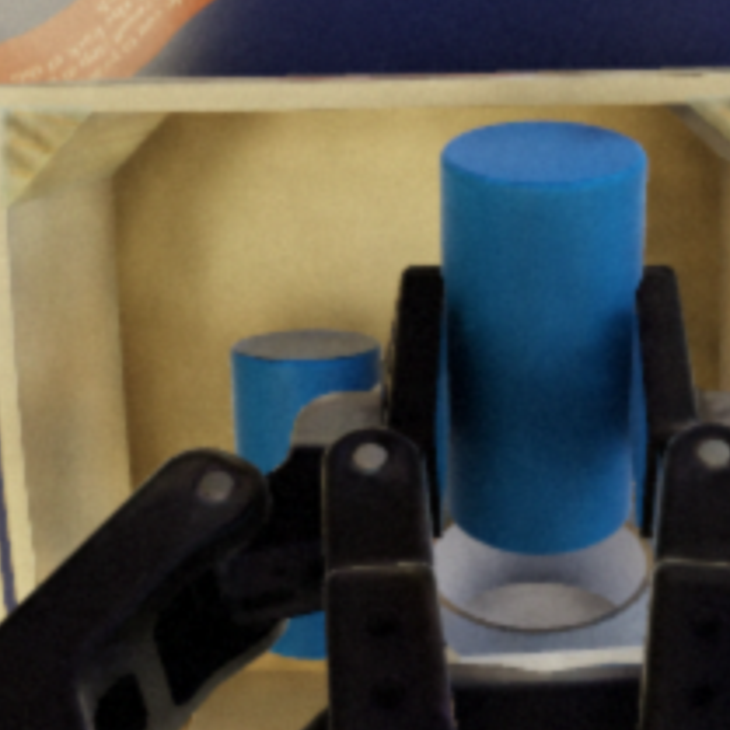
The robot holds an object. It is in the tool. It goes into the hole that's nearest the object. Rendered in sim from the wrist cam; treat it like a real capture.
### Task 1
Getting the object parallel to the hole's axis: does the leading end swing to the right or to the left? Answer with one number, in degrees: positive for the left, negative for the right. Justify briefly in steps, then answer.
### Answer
Leading end at (538, 504)
50 mm back along its center line: (542, 215)
If it were straight, that would be at (539, 216)
The difference has a component of 3.4 px to the right
At about 6.95 px/mm, that's 3.4 / 6.95 = 0.5 mm
Its tail end leans asin(0.5 / 50) = 1° that way, so its leading end points to the left
So: -1
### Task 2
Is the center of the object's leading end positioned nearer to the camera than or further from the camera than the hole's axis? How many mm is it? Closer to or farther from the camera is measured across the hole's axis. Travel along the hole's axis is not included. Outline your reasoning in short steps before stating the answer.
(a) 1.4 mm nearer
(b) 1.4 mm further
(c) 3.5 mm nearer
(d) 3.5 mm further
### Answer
Leading end at (538, 504), hole at (537, 560)
Gap along the axis ≈ 8.7 mm
Pushed straight in, it lands at (538, 548)
Its miss has a component of 12.7 px further from the camera
Scale that way ≈ 3.6 px/mm
Offset = 12.7 / 3.6 = 3.5 mm
So: d
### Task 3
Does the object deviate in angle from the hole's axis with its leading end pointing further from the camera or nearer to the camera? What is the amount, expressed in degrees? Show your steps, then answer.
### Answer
If it were straight, the object would be seen about 56° from end-on
It's seen about 56° from end-on
Its tail end leans 56 - 56 = 0°
So: 0°
